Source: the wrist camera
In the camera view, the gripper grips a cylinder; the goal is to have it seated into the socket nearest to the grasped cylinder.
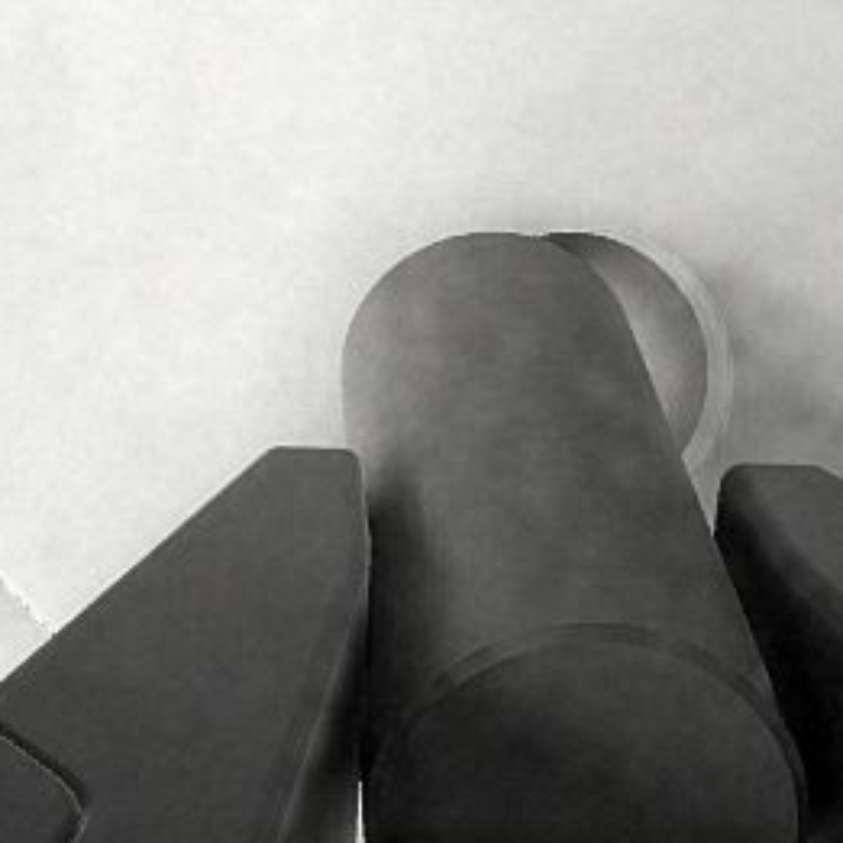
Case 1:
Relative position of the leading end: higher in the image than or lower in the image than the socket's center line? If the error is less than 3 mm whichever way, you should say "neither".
neither
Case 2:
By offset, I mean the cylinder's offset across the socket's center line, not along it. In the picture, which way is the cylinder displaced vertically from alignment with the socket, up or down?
Up
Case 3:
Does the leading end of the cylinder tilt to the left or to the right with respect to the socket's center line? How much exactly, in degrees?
0 degrees
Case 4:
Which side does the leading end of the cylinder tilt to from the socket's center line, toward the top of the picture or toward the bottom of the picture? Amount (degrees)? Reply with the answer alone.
Up, 17 degrees
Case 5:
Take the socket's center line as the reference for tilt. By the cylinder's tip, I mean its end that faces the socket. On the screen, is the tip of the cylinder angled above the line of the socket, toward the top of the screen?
Yes
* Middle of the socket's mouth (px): [580, 378]
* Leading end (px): [487, 370]
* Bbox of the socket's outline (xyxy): [432, 230, 728, 525]
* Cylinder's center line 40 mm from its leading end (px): [560, 712]
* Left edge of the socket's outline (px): [431, 378]
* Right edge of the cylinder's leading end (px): [635, 370]
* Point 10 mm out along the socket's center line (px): [601, 387]
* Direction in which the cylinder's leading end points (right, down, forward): [0.02, -0.31, 0.95]
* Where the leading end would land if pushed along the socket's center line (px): [476, 363]
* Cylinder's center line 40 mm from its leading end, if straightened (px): [569, 415]
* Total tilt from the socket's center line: 17 degrees
